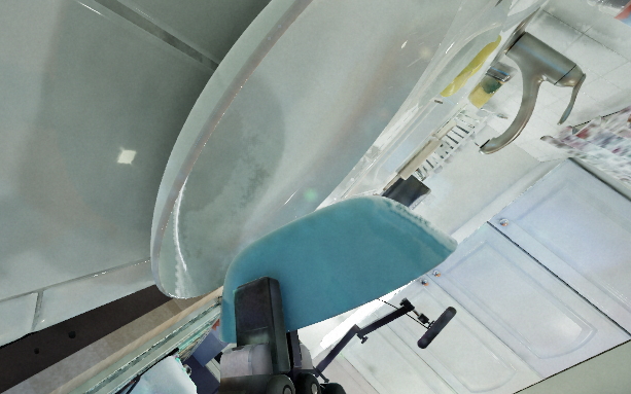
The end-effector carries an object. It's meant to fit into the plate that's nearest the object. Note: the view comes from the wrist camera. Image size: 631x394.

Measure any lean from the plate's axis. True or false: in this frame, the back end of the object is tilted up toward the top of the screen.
False
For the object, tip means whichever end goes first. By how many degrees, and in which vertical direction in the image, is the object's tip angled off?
22° up
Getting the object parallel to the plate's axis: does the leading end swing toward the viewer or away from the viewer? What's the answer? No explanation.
away
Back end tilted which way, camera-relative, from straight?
Away from the camera.
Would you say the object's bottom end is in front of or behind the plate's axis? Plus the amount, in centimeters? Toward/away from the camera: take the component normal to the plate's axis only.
Hard to tell from this view: somewhere between 0.20 cm in front and 0.80 cm behind. I'd look again from closer, or from another side.
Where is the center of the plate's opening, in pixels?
(311, 172)
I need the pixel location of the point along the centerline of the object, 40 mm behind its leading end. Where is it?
(324, 279)
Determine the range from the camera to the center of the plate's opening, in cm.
17.9 cm
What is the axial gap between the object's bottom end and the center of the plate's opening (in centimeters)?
1.38 cm
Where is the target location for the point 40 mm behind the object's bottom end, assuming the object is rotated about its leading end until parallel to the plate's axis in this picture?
(345, 266)
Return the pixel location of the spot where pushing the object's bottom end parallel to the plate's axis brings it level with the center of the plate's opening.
(283, 208)
